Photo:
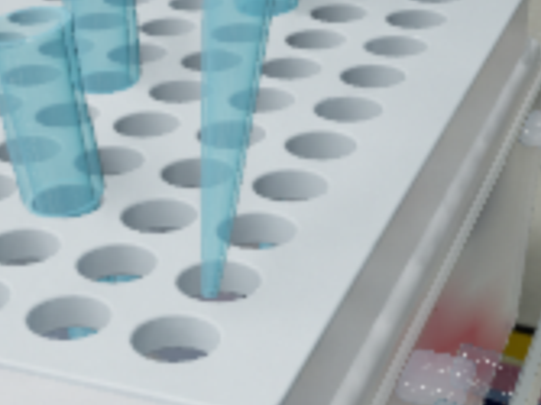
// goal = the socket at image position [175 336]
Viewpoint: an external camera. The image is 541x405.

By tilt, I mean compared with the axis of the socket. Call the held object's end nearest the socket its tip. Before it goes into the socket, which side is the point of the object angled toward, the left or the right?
It's angled toward the left.

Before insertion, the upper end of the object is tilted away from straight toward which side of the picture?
Right

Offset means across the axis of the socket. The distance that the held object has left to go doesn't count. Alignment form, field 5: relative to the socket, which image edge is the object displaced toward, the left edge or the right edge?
Right edge

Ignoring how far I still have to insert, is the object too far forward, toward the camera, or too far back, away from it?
It's too far back.

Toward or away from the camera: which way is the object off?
Away from the camera

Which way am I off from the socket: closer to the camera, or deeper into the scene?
Deeper into the scene.
